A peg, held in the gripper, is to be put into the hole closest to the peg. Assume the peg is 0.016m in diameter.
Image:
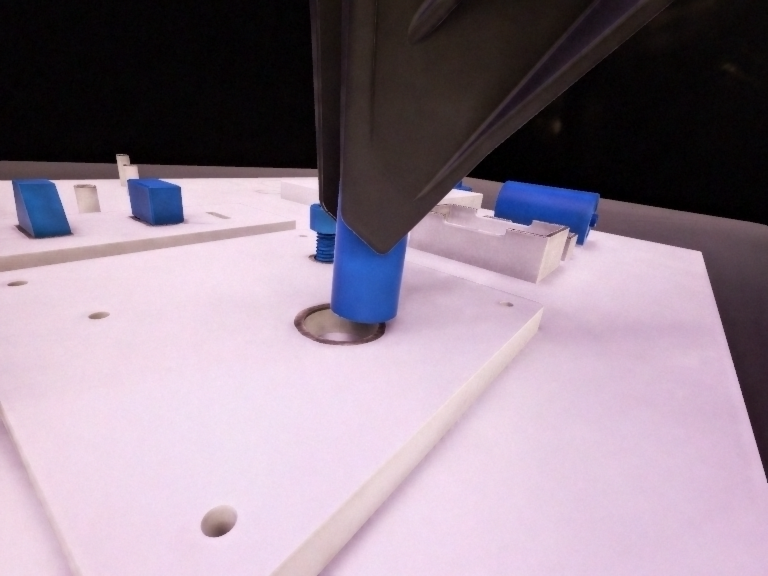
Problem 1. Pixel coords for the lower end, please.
(363, 310)
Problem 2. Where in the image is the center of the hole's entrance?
(341, 322)
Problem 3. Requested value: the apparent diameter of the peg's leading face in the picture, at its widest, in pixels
67 px
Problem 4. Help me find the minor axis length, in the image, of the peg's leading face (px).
25 px
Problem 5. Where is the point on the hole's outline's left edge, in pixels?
(303, 319)
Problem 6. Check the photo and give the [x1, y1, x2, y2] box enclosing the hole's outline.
[303, 306, 378, 341]
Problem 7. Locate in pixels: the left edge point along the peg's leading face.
(330, 307)
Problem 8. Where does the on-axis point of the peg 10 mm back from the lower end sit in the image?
(368, 270)
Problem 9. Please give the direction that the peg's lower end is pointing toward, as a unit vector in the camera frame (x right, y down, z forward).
[-0.12, 0.94, 0.31]
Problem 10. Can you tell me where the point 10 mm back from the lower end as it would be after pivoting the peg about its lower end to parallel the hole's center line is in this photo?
(367, 270)
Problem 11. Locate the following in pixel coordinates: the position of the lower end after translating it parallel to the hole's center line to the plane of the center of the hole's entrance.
(362, 321)
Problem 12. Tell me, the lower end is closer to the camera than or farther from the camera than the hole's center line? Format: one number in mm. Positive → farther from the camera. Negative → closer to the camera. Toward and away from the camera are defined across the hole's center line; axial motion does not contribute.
1.2
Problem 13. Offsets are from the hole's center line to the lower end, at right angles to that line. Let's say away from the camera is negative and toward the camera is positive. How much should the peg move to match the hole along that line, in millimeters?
+1.2 mm
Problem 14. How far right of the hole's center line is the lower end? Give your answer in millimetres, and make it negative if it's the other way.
5.1
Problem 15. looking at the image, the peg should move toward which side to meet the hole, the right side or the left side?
the left side
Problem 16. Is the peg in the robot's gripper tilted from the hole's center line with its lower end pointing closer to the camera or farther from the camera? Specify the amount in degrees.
closer, 3 deg
